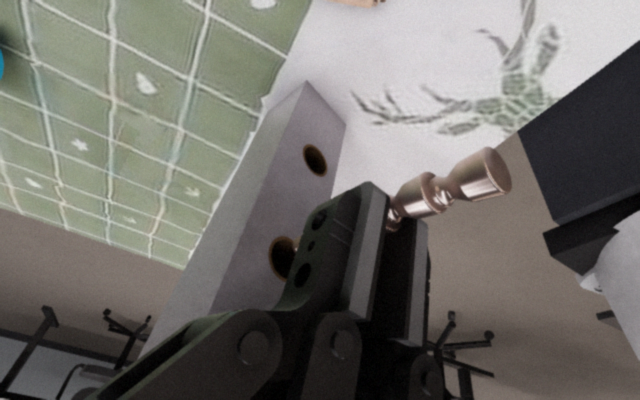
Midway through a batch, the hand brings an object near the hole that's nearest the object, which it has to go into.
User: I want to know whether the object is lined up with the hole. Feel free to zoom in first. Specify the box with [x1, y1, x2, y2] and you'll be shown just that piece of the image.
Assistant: [230, 220, 330, 320]
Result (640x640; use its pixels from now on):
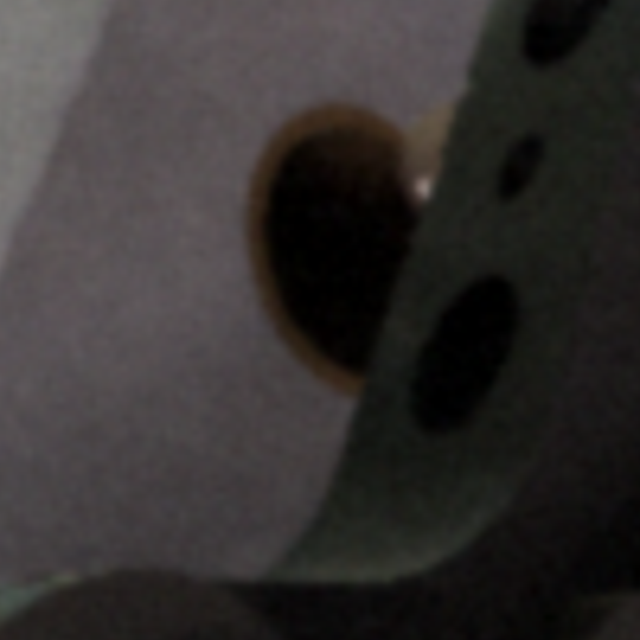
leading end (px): (449, 173)
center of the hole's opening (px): (364, 249)
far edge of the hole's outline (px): (446, 217)
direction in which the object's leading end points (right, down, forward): [-0.60, 0.33, 0.73]
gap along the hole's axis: 9.5 mm
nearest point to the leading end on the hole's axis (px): (466, 211)
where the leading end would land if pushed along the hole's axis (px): (348, 213)
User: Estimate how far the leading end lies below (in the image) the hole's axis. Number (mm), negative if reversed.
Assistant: -2.6
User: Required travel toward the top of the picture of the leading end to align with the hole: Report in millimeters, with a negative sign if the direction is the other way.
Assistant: -2.6
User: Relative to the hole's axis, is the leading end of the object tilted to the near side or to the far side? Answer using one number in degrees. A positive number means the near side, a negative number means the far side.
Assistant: -12
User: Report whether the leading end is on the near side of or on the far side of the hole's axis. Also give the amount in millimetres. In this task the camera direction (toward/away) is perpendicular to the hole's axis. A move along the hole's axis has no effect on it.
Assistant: near side, 0.3 mm
